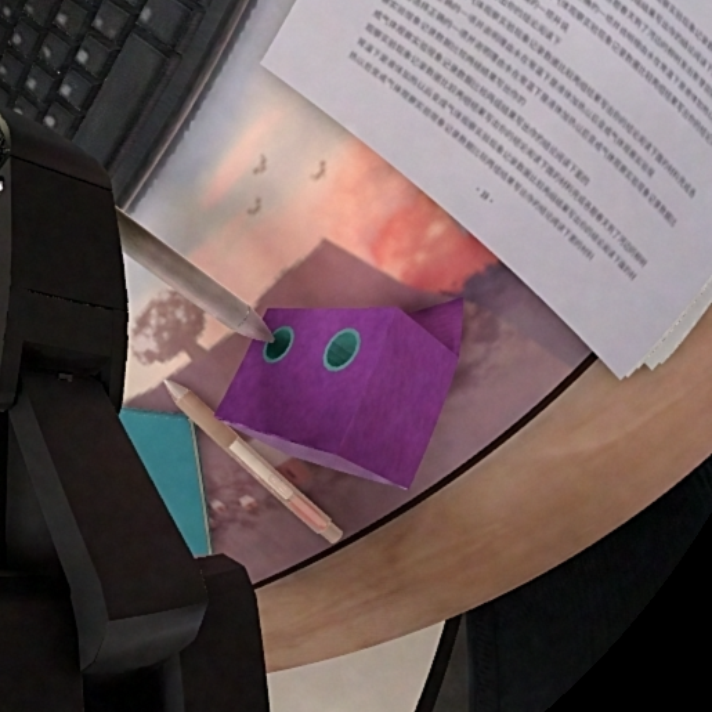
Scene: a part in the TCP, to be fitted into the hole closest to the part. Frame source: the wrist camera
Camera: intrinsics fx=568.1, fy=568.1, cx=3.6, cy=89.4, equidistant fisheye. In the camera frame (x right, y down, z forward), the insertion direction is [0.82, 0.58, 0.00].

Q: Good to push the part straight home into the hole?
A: Not yet. Tilt the part's rear end 3.5 degrees toward the camera, pivoting on its leading end. Then push it straight in.
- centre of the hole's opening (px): (278, 344)
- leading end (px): (273, 340)
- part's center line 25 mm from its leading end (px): (223, 305)
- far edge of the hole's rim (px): (270, 339)
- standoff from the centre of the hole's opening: 2.6 mm
